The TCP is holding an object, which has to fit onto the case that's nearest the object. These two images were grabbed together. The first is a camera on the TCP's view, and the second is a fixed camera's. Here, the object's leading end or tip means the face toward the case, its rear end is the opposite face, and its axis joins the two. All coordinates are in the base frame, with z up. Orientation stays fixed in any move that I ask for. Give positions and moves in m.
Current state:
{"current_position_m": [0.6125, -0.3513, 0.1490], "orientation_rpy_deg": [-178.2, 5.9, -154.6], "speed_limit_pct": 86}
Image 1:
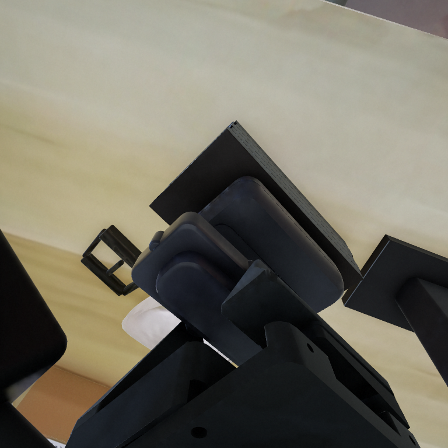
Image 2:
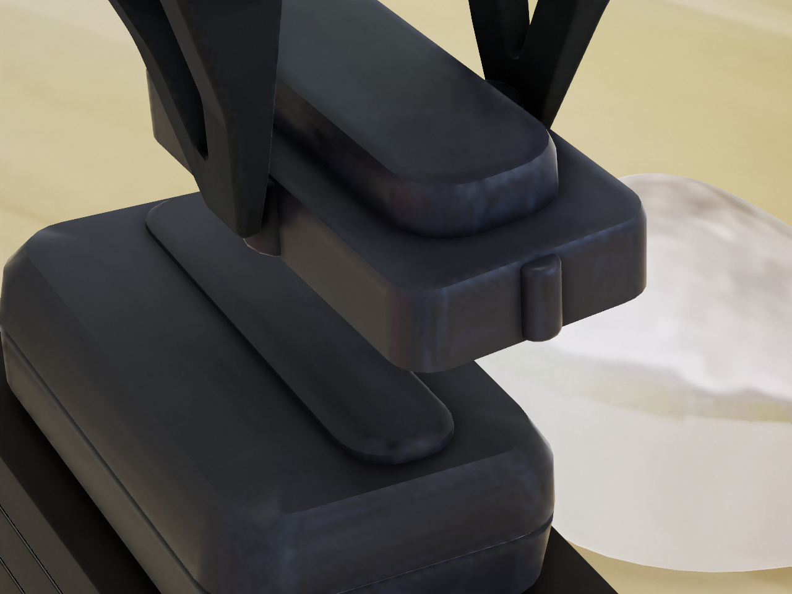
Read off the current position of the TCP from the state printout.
[0.6125, -0.3513, 0.1490]
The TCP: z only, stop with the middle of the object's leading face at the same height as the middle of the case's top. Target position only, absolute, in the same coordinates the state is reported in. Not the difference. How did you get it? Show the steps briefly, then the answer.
Now at [0.6125, -0.3513, 0.1490]
Move by [0.0000, 0.0000, -0.0340]
x: 0.6125 + 0.0000 = 0.6125
y: -0.3513 + 0.0000 = -0.3513
z: 0.1490 - 0.0340 = 0.1150
Answer: [0.6125, -0.3513, 0.1150]
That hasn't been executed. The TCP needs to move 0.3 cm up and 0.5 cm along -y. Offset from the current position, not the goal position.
[0.0000, -0.0050, 0.0030]
